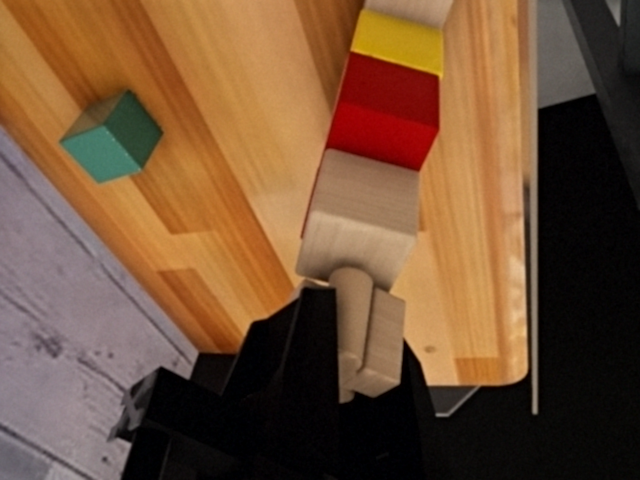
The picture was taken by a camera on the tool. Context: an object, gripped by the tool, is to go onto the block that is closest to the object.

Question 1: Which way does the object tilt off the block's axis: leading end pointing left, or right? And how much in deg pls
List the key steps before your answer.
Leading end at (347, 296)
10 mm back along its center line: (342, 325)
If it were straight, that would be at (343, 325)
The difference has a component of 0.9 px left
At about 3.53 px/mm, that's 0.9 / 3.53 = 0.3 mm
Its back end leans asin(0.3 / 10) = 2° that way, so its leading end points right
Answer: right, 2°

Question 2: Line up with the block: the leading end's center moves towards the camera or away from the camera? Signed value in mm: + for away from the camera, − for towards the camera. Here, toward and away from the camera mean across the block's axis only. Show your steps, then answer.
Leading end at (347, 296), block at (351, 260)
Gap along the axis ≈ 3.3 mm
Pushed straight on, it lands at (348, 287)
Its miss has a component of 27.6 px away from the camera
Scale that way ≈ 2.11 px/mm
Offset = 27.6 / 2.11 = 13.1 mm
Answer: -13.1
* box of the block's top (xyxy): [293, 213, 418, 300]
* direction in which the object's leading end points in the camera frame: [0.17, -0.75, 0.63]
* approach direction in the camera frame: [0.15, -0.74, 0.66]
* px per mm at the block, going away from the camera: 2.3
